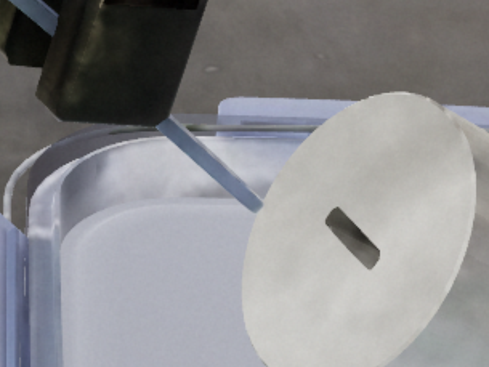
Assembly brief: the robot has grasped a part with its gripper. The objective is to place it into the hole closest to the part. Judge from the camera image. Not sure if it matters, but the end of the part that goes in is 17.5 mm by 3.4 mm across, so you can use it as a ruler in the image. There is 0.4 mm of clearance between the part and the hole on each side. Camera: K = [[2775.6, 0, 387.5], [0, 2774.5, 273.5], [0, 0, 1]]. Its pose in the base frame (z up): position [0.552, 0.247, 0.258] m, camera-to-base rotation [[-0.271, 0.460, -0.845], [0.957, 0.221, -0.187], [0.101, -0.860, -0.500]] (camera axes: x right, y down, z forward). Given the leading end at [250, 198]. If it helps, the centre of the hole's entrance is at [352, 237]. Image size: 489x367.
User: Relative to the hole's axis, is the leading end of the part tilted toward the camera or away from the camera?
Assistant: away

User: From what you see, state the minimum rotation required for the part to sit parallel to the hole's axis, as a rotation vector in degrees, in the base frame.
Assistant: [9, 5, -3]

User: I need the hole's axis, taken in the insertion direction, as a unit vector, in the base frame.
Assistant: [-0.58, 0.59, -0.56]

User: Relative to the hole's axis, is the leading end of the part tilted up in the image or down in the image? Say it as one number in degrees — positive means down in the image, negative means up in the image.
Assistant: 9

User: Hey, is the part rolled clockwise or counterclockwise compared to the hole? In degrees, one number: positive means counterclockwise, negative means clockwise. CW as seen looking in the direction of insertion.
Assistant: 1

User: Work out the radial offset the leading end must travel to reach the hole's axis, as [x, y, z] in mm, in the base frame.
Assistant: [-1.2, 0.4, 1.7]
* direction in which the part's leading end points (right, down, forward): [0.53, 0.45, 0.72]
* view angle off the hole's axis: 50°
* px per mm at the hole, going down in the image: 5.7
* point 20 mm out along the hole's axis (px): [273, 196]
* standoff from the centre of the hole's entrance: 24.3 mm
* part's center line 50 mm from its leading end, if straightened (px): [29, 84]
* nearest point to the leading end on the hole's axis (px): [256, 187]
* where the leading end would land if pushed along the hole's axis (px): [347, 248]
